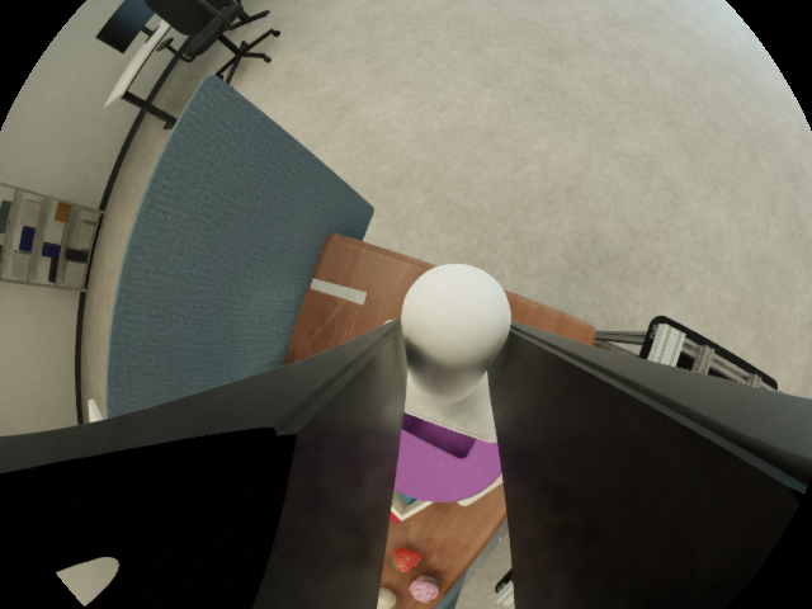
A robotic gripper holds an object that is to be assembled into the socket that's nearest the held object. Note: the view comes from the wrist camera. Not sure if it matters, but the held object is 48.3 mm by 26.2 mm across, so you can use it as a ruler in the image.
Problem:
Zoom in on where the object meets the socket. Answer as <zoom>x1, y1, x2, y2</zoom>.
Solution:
<zoom>210, 120, 630, 540</zoom>
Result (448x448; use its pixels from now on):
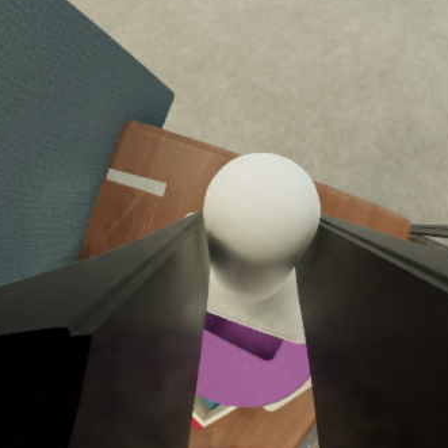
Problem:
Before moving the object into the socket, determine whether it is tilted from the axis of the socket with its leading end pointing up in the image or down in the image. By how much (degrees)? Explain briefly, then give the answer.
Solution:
Leading end at (245, 280)
50 mm back along its center line: (265, 195)
If it were straight, that would be at (204, 164)
The difference has a component of 34.1 px down in the image
At about 4.63 px/mm, that's 34.1 / 4.63 = 7.4 mm
Its back end leans asin(7.4 / 50) = 9° that way, so its leading end points up in the image
Answer: up, 9 deg
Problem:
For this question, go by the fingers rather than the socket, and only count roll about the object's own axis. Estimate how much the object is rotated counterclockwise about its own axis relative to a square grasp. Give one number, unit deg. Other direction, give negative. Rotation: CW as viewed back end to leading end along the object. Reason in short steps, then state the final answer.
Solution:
Across its leading end, its midline runs from (172, 251) to (321, 306)
Square in the fingers, that would run from (164, 278) to (324, 278)
So it's rolled about 21° clockwise
Answer: -21
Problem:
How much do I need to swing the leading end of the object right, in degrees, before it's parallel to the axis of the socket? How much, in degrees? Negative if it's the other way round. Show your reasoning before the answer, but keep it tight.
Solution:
Leading end at (245, 280)
50 mm back along its center line: (265, 195)
If it were straight, that would be at (204, 164)
The difference has a component of 57.1 px right
At about 6.11 px/mm, that's 57.1 / 6.11 = 9.3 mm
Its back end leans asin(9.3 / 50) = 11° that way, so its leading end points left
Answer: 11
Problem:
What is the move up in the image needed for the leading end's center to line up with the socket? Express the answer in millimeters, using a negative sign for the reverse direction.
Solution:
13.6
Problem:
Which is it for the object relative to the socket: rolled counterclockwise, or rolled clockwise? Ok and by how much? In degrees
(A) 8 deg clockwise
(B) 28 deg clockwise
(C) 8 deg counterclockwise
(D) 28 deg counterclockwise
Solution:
C
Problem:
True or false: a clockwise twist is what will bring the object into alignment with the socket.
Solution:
True
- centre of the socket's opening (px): (243, 323)
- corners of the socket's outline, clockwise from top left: (219, 287), (293, 320), (270, 363), (196, 324)
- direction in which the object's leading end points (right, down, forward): [0.04, 0.50, 0.87]
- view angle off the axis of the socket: 17 deg
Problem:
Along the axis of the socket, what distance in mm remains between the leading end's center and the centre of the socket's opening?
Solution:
Can't tell exactly from this far: roughly 84 to 105 mm. A closer look would help.
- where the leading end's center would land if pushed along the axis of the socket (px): (268, 344)
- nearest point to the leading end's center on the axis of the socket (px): (203, 245)
